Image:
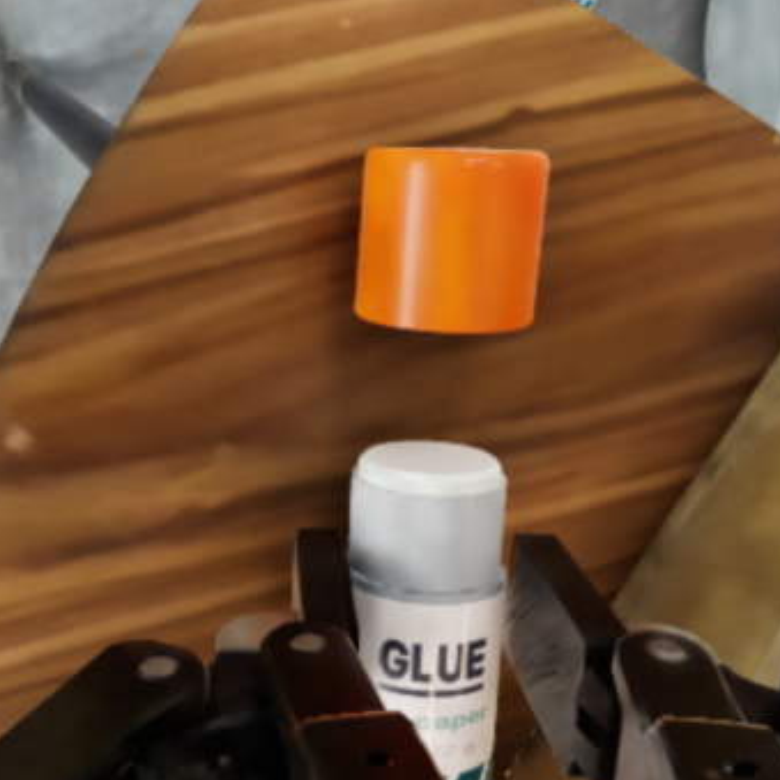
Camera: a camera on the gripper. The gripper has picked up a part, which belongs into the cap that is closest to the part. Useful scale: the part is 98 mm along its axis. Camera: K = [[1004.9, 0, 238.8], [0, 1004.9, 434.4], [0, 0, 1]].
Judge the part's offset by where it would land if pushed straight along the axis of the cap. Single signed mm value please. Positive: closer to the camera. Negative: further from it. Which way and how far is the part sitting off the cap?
3
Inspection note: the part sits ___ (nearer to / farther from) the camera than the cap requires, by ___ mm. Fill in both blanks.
Nearer to, 3 mm
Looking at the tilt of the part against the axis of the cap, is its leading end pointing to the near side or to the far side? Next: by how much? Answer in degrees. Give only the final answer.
Far side, 3°
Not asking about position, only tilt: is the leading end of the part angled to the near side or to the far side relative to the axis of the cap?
Far side
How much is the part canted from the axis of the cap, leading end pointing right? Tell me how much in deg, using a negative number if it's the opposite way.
-1
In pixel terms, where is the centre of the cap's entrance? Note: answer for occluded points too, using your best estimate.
(442, 316)
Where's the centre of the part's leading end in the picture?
(429, 455)
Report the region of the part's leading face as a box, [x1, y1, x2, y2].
[359, 438, 502, 475]
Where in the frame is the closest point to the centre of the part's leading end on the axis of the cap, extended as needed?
(431, 449)
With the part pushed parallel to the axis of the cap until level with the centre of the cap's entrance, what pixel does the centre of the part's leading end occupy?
(440, 319)
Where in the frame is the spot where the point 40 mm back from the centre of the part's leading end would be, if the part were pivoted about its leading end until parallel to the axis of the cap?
(411, 678)
